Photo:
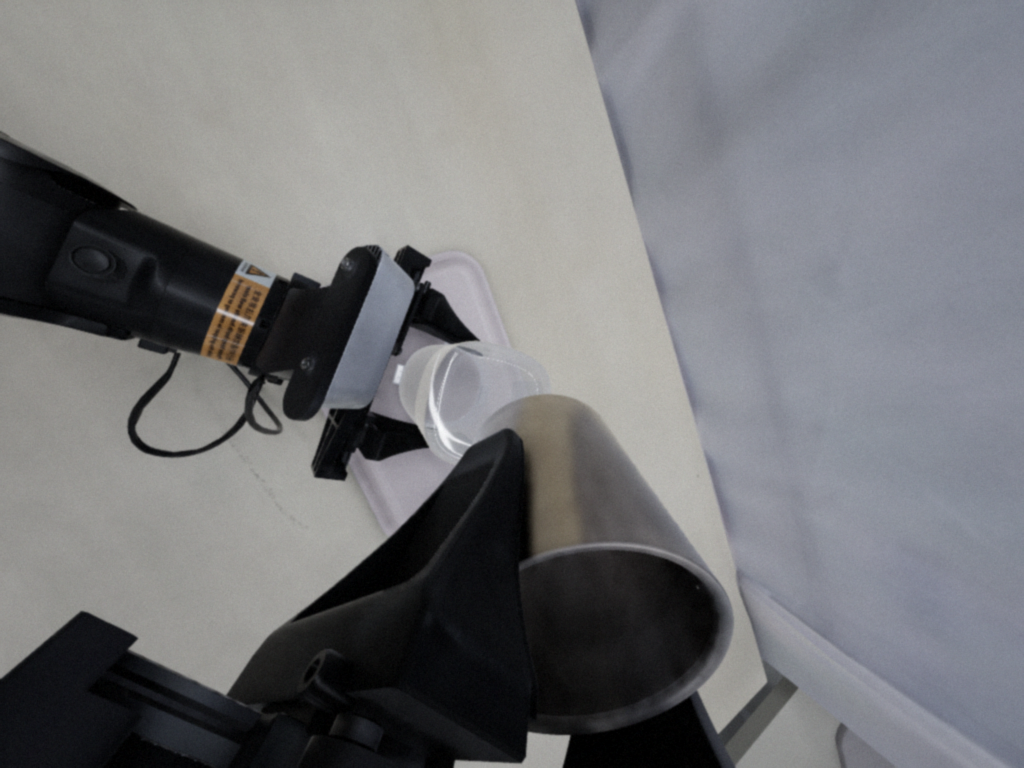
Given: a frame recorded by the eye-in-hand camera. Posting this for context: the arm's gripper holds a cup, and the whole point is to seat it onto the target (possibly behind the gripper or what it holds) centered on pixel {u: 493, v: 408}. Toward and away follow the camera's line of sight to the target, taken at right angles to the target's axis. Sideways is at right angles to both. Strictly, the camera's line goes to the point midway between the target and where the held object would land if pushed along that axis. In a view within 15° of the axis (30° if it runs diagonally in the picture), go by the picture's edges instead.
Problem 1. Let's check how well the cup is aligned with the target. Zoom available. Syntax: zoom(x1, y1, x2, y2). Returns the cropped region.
zoom(270, 240, 740, 710)
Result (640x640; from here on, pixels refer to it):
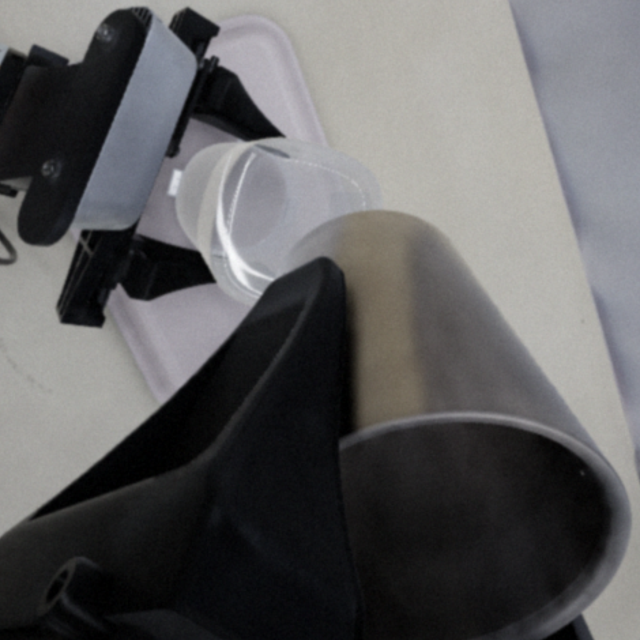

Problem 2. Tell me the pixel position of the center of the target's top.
(304, 229)

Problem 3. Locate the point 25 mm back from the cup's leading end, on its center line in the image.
(384, 352)

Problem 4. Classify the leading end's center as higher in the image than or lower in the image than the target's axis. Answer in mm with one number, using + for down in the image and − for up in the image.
11

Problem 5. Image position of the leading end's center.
(372, 302)

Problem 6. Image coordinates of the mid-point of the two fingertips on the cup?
(400, 371)

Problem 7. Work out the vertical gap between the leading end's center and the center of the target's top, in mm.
20 mm

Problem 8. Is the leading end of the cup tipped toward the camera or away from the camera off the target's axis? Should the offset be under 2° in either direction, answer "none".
Away

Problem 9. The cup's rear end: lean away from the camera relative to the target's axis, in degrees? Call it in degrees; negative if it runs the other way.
-6

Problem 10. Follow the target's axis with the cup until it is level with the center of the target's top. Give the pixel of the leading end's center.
(349, 287)

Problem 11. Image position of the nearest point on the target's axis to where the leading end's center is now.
(322, 237)

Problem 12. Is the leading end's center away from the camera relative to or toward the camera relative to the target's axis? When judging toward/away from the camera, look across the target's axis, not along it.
Away

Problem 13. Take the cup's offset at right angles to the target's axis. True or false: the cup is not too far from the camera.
False

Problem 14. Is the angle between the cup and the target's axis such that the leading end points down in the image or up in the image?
Up

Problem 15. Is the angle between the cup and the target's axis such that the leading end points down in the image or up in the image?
Up

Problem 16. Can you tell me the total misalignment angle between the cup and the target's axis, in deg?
24°
